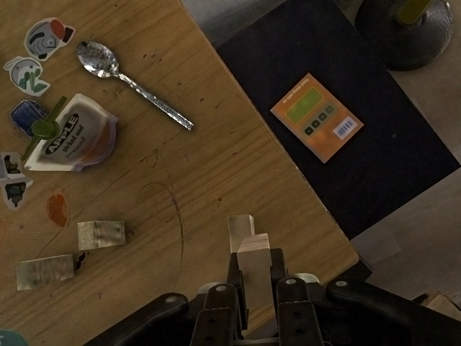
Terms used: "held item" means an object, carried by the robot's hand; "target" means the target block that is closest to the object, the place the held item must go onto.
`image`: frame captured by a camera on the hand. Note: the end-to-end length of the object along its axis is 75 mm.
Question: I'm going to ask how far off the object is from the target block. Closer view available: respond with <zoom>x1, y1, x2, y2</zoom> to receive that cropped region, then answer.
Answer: <zoom>200, 190, 320, 310</zoom>
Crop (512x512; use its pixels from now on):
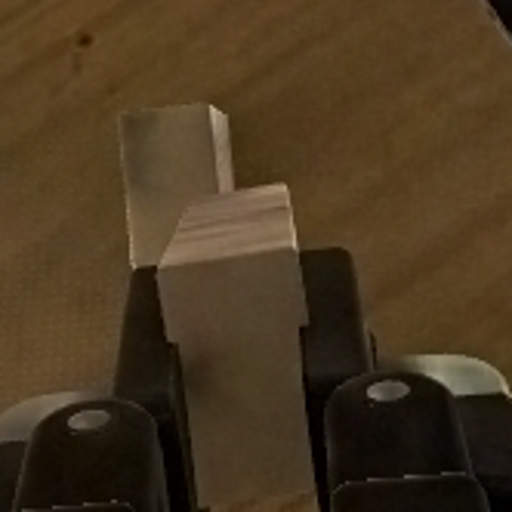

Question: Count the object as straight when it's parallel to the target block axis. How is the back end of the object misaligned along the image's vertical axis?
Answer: Tilted down

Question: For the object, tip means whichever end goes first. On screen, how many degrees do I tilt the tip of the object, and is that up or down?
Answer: 2°, down

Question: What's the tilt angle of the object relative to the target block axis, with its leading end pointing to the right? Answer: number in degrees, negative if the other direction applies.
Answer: -1

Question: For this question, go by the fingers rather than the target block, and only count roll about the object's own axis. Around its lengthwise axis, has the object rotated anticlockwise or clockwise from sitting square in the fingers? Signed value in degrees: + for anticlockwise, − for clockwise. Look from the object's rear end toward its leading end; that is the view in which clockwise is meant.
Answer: 3

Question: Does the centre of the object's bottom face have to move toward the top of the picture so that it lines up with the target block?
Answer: Yes

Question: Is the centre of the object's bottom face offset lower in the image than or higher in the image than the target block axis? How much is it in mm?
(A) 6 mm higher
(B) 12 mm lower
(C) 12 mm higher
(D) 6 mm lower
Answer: B

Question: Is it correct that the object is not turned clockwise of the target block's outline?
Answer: Yes
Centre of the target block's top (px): [171, 186]
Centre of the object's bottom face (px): [251, 272]
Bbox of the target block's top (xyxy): [115, 101, 227, 271]
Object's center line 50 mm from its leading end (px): [250, 329]
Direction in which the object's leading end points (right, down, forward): [0.08, 0.08, 0.99]

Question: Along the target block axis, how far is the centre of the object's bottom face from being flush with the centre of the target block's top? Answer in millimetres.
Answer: Unclear from nearly end-on: probably 2 to 29 mm. A side view would help.
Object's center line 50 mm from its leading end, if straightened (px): [245, 313]
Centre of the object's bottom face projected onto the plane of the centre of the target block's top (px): [252, 266]
